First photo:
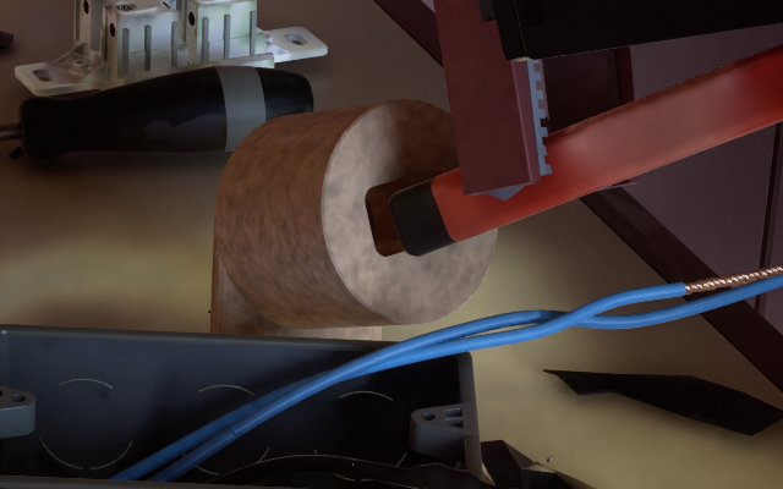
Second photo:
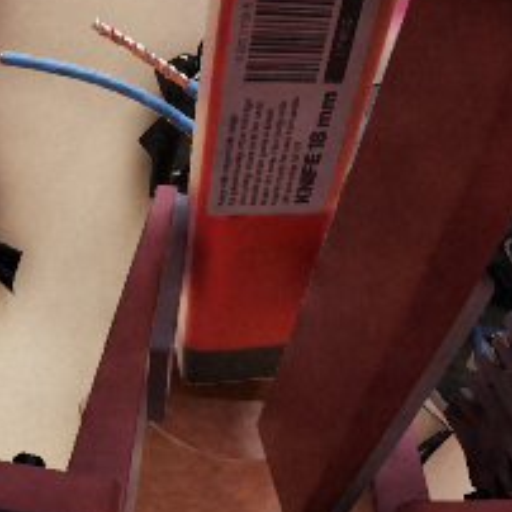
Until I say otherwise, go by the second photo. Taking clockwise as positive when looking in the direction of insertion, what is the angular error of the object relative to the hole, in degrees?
-2°

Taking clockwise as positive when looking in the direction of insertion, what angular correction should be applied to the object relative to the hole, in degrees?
2°

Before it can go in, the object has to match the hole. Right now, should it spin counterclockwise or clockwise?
clockwise

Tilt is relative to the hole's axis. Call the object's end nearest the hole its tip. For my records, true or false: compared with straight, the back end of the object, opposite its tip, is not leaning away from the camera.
True

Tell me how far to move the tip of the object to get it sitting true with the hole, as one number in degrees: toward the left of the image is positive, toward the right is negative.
6°

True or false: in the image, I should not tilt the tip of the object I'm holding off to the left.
False

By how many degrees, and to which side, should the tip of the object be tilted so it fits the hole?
6° to the left

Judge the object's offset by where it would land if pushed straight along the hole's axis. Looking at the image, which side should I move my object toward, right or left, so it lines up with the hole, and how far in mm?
Right, 0.8 mm

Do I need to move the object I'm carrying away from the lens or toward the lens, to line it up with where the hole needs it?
I need to move it toward the lens.

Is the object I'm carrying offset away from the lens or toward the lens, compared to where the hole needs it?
It's offset away from the lens.

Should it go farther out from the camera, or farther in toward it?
Farther in toward the camera, 1.6 mm.

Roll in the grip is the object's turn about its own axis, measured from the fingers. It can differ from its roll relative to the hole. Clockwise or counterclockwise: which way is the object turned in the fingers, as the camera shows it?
counterclockwise

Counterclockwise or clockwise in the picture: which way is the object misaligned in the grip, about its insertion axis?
counterclockwise

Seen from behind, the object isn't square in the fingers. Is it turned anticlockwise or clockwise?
anticlockwise
